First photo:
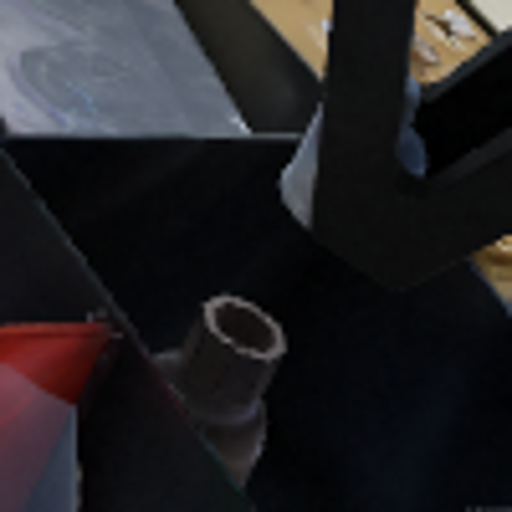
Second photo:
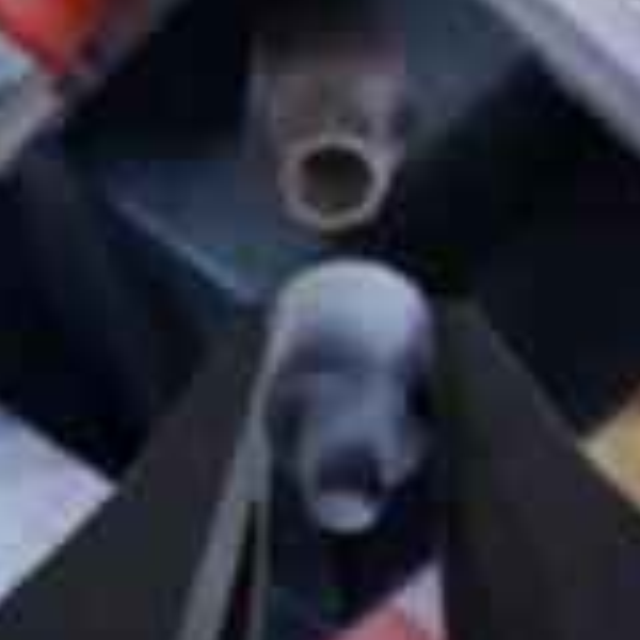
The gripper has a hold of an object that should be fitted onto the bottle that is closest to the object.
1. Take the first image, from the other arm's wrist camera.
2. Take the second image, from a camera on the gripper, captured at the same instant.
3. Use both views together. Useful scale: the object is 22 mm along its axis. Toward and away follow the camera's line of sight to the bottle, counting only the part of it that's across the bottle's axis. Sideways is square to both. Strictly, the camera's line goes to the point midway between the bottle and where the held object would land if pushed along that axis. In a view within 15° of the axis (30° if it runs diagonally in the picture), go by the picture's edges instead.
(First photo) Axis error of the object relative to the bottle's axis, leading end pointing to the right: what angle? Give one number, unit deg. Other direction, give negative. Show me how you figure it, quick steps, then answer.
Leading end at [337, 209]
10 mm back along its center line: [366, 150]
If it were straight, that would be at [368, 148]
The difference has a component of 0.7 px to the left
At about 7.81 px/mm, that's 0.7 / 7.81 = 0.1 mm
Its back end leans asin(0.1 / 10) = 1° that way, so its leading end points to the right
Answer: 1

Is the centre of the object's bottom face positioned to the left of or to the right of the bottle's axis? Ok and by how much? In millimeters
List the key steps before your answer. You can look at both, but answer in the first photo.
Leading end at [337, 209], bottle at [244, 327]
Gap along the axis ≈ 22.0 mm
Pushed straight on, it lands at [271, 336]
Its miss has a component of 28.3 px to the right
Scale that way ≈ 7.37 px/mm
Offset = 28.3 / 7.37 = 3.8 mm
Answer: right, 3.8 mm

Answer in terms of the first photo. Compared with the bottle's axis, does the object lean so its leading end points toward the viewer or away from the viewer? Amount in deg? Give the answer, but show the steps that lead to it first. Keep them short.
Leading end at [337, 209]
10 mm back along its center line: [366, 150]
If it were straight, that would be at [368, 148]
The difference has a component of 2.2 px toward the viewer
At about 3.49 px/mm, that's 2.2 / 3.49 = 0.6 mm
Its back end leans asin(0.6 / 10) = 3° that way, so its leading end points away from the viewer
Answer: away, 3 degrees

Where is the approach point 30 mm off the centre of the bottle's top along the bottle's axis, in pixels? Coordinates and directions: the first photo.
[333, 151]

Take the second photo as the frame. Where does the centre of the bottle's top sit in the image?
[333, 181]

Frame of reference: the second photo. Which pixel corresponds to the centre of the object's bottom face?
[353, 332]

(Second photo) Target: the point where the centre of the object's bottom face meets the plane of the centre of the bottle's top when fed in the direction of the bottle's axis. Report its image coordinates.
[346, 210]

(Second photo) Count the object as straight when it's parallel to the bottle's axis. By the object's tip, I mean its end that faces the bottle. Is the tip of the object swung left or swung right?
It's swung right.
